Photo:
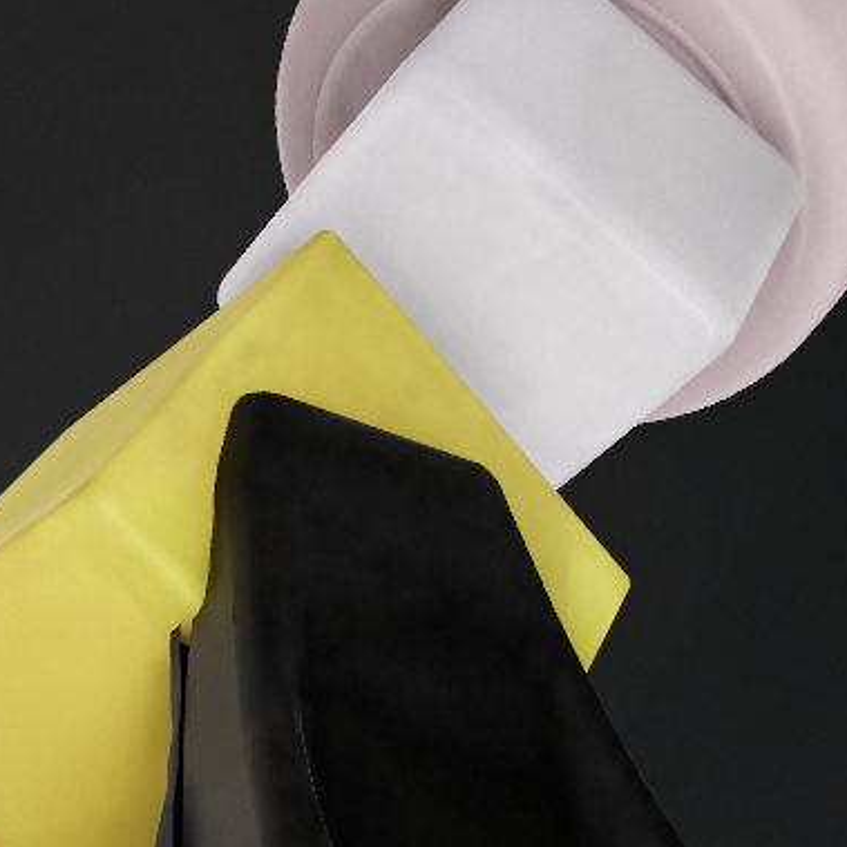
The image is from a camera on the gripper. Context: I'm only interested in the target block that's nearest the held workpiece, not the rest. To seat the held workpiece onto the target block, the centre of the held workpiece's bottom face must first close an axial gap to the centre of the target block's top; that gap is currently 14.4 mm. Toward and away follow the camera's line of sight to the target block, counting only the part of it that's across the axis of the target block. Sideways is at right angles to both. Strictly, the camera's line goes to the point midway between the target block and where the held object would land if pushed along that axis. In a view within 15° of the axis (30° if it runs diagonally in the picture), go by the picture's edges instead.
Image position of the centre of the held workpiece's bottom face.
[339, 500]

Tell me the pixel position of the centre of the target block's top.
[451, 327]

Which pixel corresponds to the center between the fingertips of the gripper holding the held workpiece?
[206, 580]

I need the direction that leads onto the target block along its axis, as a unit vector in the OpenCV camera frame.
[0.41, -0.57, 0.72]

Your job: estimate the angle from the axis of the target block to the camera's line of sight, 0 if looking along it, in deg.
39.0°

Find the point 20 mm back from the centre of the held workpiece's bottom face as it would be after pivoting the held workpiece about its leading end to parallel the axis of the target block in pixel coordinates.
[223, 666]

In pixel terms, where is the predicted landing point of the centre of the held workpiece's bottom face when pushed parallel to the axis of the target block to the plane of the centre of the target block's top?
[409, 399]

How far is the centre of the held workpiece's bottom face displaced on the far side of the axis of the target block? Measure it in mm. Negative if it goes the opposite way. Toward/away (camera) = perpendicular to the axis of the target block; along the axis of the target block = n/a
8.8

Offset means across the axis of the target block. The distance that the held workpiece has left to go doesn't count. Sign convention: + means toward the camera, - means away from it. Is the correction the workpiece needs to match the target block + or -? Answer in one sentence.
The correction is +.

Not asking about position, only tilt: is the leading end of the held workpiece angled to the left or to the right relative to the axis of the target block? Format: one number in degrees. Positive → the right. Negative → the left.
1.2

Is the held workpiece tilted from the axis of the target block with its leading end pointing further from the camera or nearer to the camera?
further

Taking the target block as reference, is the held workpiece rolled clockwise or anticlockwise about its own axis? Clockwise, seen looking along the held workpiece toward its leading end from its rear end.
clockwise

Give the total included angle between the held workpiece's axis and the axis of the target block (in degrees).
2.2°
